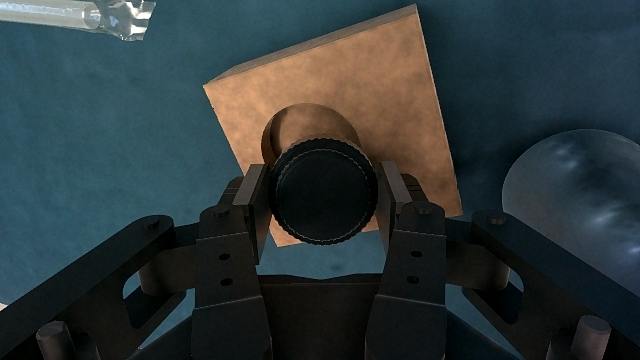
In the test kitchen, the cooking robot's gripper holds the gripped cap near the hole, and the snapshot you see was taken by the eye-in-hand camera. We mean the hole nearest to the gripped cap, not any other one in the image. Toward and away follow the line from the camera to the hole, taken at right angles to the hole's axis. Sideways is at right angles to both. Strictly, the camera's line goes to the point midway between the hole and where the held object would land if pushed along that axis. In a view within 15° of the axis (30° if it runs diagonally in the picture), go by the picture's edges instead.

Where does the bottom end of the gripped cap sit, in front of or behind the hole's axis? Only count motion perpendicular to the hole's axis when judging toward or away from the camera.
Behind
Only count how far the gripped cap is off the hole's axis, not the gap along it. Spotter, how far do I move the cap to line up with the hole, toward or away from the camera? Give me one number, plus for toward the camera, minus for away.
+6.0 mm
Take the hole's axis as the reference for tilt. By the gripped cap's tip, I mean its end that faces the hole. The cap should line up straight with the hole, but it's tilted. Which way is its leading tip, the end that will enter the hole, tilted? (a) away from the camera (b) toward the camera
a
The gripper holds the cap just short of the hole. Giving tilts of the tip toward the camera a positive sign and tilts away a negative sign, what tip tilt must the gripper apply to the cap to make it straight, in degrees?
+18°
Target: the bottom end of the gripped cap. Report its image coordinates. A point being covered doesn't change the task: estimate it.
[323, 183]
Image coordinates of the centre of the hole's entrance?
[310, 152]
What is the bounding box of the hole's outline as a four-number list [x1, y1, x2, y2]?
[261, 102, 362, 197]
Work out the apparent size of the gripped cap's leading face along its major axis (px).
103 px
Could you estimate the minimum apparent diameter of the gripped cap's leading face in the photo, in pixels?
99 px
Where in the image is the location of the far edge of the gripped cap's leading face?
[303, 228]
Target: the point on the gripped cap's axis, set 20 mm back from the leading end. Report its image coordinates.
[323, 197]
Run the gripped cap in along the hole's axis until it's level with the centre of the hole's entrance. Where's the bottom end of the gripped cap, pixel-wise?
[327, 174]
